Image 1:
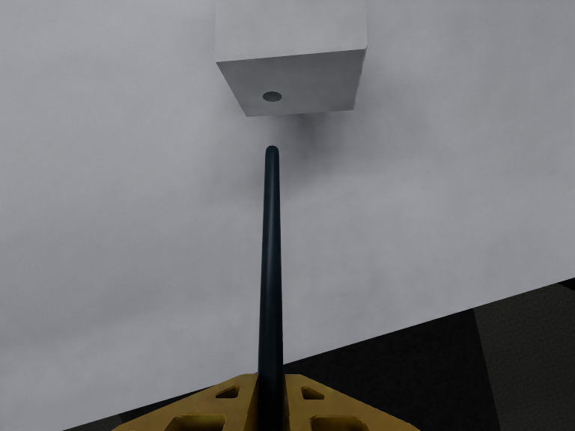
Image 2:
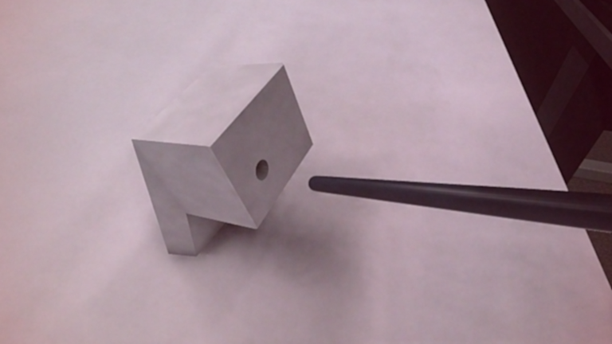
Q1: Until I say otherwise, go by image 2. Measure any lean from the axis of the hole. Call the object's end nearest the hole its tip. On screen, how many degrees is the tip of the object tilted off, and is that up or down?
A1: 1.7°, down
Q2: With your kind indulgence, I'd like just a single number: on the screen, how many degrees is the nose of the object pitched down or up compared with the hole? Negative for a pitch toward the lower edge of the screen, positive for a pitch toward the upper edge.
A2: -1.7°
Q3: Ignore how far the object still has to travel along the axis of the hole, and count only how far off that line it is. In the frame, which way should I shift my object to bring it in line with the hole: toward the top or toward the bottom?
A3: top
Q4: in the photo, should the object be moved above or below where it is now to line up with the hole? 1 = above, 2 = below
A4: 1
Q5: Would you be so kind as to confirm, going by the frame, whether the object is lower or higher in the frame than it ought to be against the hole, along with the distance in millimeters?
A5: Lower, 2 mm
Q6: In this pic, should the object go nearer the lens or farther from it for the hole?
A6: Nearer
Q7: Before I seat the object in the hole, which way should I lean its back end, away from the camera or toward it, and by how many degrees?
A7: Away from the camera, by 1.7 degrees.
